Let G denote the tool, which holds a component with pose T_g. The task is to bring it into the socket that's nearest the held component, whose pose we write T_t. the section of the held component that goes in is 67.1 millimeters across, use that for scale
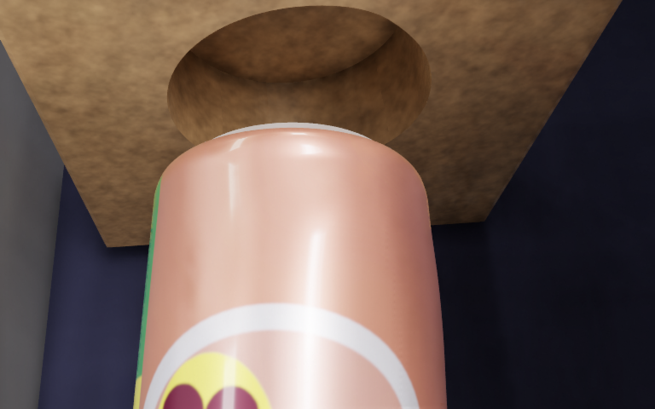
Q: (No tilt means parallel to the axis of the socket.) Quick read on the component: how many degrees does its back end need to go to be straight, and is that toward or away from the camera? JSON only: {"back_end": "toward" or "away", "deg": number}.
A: {"back_end": "toward", "deg": 5.2}
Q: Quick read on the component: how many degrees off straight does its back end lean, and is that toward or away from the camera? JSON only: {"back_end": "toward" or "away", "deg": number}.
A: {"back_end": "away", "deg": 5.2}
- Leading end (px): (294, 172)
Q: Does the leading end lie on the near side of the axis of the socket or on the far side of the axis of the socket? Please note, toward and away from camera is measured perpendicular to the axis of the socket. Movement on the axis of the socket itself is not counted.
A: Near side
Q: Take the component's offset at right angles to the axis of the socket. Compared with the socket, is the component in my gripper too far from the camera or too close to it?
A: It's too close to the camera.
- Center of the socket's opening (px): (301, 101)
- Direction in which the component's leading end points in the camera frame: [-0.01, -0.92, 0.39]
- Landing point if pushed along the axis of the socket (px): (286, 100)
